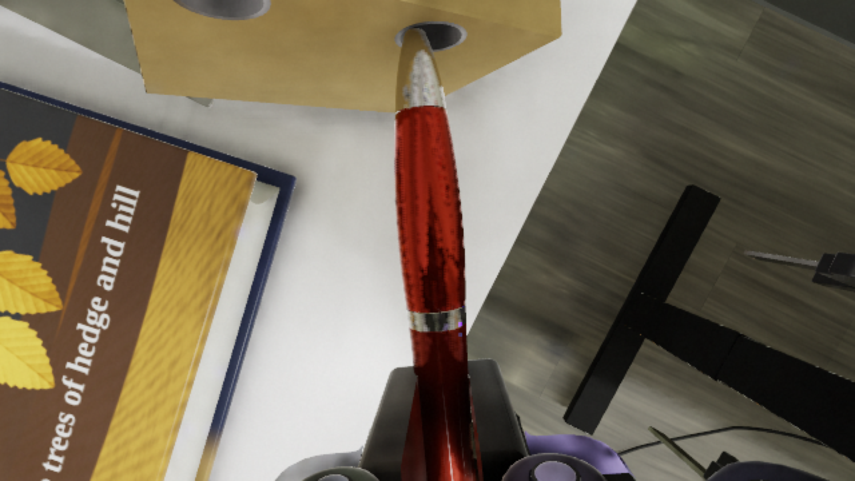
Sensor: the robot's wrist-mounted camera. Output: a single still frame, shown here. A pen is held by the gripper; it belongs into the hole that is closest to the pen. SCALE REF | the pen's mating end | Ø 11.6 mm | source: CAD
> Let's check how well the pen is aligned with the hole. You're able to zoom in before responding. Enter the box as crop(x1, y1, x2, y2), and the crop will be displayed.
crop(280, 0, 590, 310)
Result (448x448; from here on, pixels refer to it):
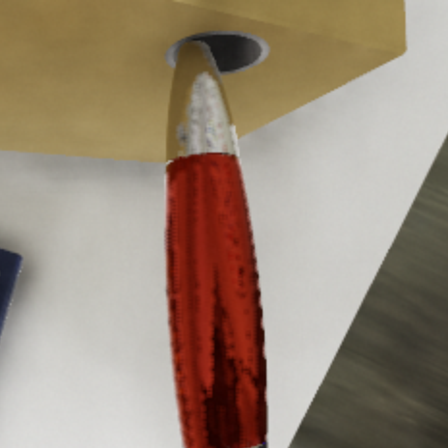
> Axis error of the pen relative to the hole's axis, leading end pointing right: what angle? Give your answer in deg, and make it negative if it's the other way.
-1
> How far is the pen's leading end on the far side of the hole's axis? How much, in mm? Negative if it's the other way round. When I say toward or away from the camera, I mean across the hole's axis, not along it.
-5
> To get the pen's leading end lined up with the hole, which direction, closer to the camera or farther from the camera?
Farther
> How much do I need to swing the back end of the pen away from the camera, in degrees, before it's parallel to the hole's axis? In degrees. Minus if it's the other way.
-1
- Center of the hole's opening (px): (217, 55)
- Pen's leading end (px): (194, 46)
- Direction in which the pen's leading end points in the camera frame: [-0.08, -0.99, -0.08]
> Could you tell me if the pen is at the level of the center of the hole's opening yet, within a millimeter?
Yes
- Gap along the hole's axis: 1 mm
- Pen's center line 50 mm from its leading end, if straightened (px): (217, 421)
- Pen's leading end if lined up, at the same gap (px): (217, 59)
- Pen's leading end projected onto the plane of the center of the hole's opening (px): (193, 41)
